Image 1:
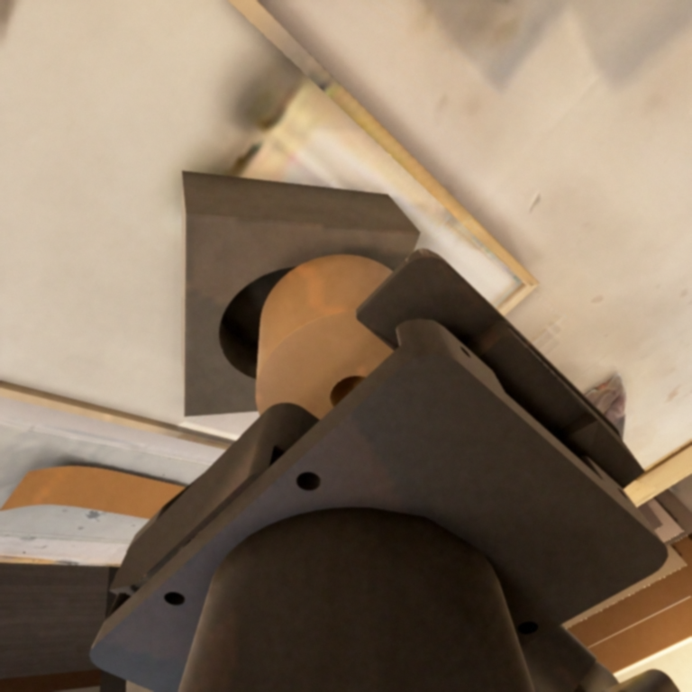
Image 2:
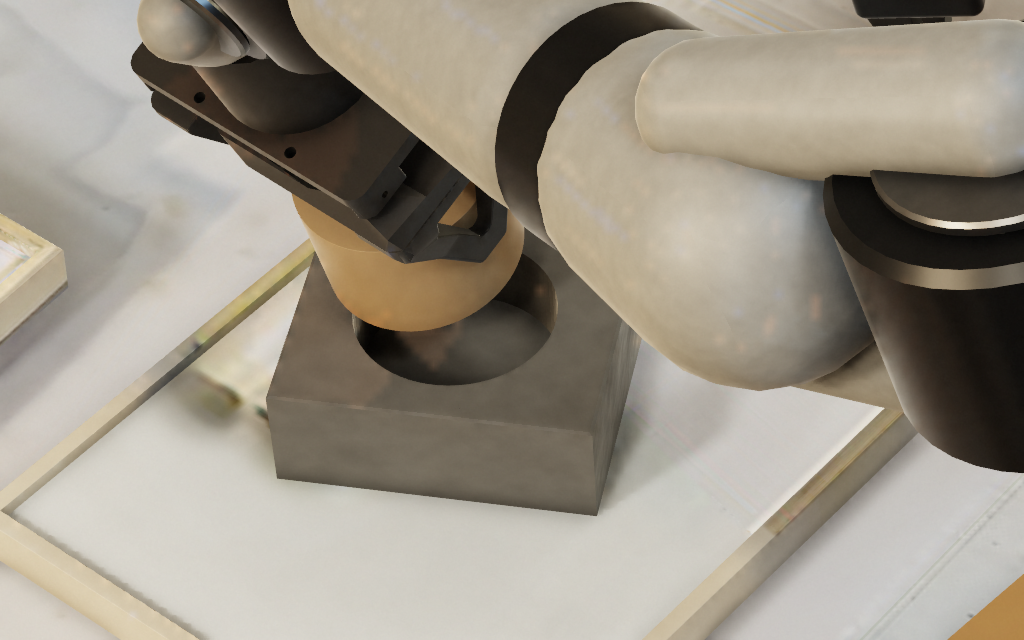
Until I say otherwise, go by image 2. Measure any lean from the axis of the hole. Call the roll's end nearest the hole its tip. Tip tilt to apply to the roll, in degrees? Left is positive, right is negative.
+11°

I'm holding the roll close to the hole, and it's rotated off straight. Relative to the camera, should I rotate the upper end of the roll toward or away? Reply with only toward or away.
away

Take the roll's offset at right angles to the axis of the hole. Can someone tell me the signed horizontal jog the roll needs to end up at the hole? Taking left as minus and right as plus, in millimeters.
+7.8 mm

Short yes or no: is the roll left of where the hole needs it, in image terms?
Yes

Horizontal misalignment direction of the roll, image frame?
left

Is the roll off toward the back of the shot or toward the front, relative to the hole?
Toward the back
